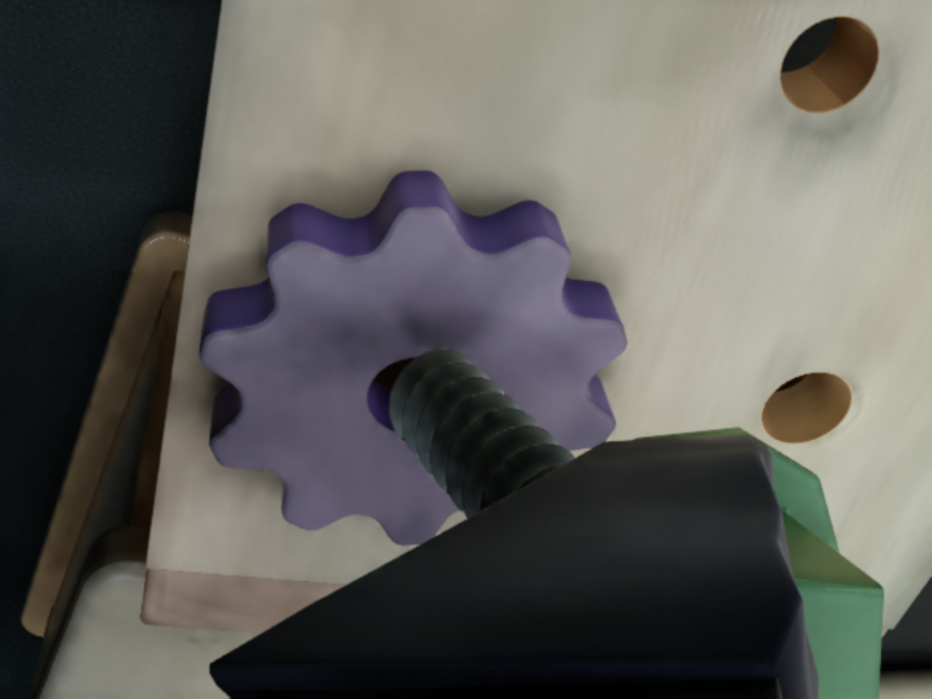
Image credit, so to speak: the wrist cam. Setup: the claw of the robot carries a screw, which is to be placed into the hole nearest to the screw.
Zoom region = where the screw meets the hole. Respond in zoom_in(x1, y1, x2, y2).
zoom_in(210, 140, 640, 570)
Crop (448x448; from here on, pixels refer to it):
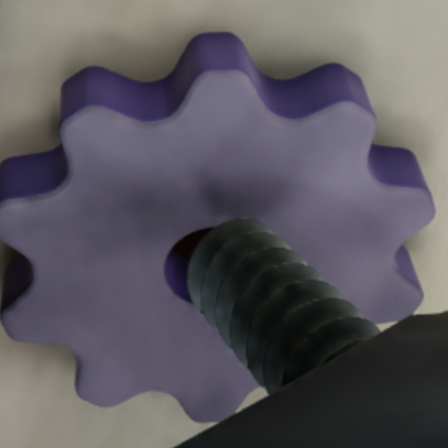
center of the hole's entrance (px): (215, 268)
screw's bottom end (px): (230, 259)
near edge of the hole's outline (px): (209, 228)
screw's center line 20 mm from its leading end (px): (311, 343)
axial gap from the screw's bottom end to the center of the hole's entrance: 8 mm
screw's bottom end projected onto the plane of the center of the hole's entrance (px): (224, 217)
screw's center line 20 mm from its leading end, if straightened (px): (251, 389)
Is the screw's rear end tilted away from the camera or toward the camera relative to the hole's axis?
toward
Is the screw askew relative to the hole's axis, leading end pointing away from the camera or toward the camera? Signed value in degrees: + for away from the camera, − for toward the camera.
11
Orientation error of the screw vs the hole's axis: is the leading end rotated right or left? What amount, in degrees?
left, 18°
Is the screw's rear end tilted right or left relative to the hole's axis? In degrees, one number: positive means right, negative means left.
18
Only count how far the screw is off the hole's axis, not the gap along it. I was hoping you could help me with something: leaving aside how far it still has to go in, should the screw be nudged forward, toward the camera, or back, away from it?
back
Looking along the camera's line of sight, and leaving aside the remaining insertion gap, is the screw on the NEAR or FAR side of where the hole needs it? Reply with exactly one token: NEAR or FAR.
NEAR
